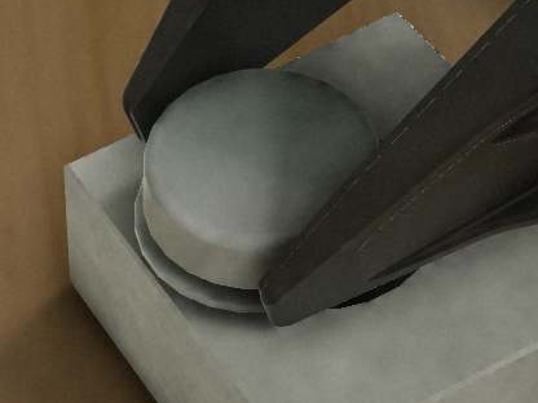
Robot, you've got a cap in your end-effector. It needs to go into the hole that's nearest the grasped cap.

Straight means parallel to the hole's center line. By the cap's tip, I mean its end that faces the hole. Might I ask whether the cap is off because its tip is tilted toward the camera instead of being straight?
No

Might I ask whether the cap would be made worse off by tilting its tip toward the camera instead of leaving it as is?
No

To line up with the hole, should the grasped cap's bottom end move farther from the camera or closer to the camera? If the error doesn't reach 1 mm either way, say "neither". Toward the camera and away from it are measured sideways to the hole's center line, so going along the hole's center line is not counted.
Farther

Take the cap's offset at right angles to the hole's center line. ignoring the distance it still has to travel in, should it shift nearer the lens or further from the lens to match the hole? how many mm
further from the lens, 3.2 mm

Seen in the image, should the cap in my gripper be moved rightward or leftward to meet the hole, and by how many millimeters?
Rightward, 7.8 mm

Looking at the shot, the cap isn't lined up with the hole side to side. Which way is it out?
Left

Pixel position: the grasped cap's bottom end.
(253, 216)

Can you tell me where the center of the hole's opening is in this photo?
(314, 214)

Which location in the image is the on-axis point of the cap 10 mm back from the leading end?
(259, 170)

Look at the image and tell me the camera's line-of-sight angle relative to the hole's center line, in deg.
39

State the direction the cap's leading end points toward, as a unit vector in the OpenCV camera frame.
[0.10, 0.50, 0.86]

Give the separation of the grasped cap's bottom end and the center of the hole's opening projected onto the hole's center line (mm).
2.2

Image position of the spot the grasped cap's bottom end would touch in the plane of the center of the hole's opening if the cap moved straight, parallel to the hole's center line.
(252, 227)
